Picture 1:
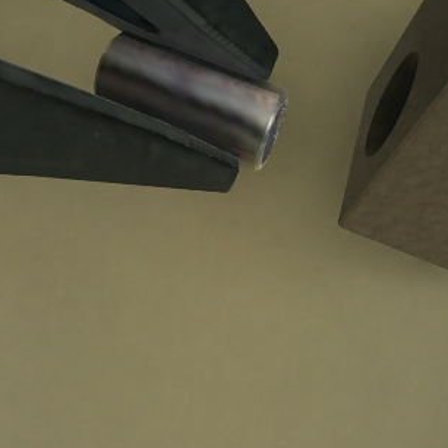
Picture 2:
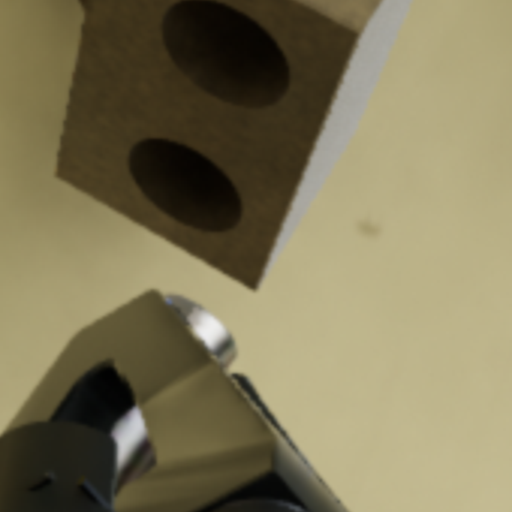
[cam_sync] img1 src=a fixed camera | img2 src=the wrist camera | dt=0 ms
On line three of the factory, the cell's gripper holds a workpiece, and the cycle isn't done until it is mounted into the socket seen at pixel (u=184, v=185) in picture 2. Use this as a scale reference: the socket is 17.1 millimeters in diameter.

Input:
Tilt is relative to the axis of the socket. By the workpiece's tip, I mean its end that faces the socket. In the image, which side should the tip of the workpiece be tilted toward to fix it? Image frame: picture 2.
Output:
Left
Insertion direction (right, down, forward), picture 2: [0.52, -0.64, 0.57]
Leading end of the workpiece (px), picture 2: (199, 324)
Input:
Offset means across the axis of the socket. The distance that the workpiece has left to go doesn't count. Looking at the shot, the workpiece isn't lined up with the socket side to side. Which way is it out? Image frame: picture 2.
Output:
Right
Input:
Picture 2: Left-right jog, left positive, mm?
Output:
11.3 mm
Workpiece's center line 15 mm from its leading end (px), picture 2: (129, 416)
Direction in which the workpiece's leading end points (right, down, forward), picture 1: [0.93, 0.37, -0.07]
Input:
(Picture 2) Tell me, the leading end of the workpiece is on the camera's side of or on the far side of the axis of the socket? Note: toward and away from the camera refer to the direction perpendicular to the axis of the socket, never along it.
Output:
Far side
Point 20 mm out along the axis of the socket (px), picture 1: (267, 53)
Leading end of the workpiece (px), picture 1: (274, 131)
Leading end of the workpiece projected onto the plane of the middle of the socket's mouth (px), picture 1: (370, 170)
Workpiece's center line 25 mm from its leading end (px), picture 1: (114, 69)
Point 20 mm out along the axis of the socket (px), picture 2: (108, 297)
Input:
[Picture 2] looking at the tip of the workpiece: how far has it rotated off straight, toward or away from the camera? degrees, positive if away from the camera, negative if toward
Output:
-8°
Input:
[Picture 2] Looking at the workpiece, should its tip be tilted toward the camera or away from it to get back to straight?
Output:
away
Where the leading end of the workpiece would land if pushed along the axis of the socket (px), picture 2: (252, 240)
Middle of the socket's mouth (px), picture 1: (389, 105)
